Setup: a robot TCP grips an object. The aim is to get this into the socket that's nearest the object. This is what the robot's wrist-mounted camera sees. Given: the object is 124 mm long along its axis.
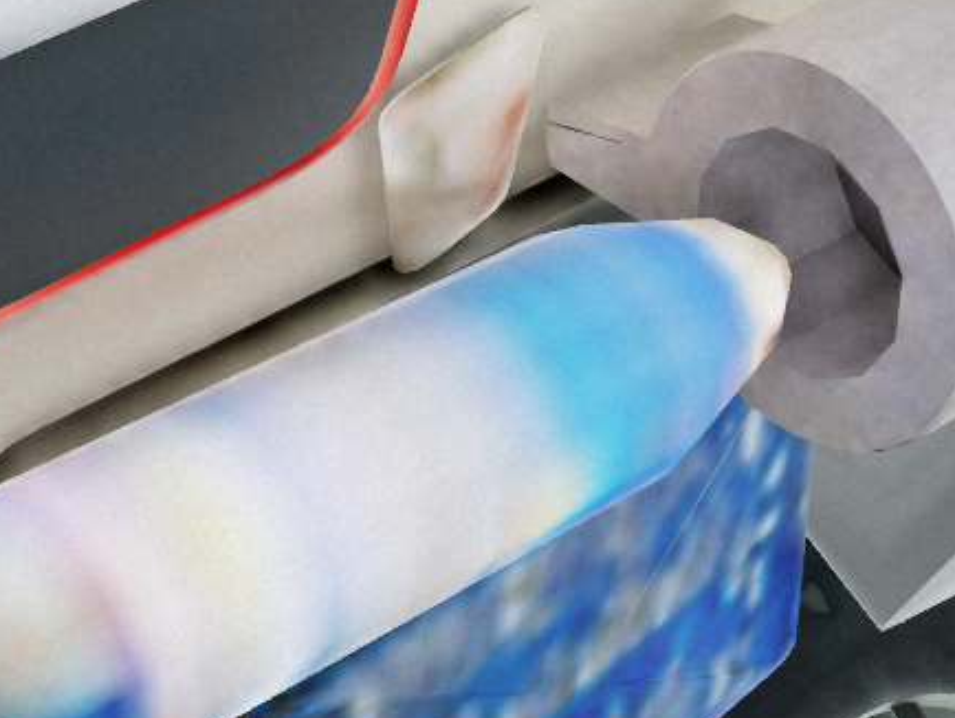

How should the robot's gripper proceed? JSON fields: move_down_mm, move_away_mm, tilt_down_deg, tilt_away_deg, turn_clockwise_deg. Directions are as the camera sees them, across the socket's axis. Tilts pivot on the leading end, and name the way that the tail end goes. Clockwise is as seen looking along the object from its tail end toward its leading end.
{"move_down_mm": 0.1, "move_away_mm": -0.2, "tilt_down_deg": 1, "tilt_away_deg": 8, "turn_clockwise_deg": 0}
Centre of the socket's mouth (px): [793, 257]
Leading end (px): [764, 271]
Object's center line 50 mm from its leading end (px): [366, 474]
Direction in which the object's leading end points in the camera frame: [0.80, -0.40, 0.44]
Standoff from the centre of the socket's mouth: 3.5 mm
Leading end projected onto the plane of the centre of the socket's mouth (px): [791, 256]
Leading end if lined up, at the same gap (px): [766, 271]
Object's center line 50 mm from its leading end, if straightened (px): [331, 500]
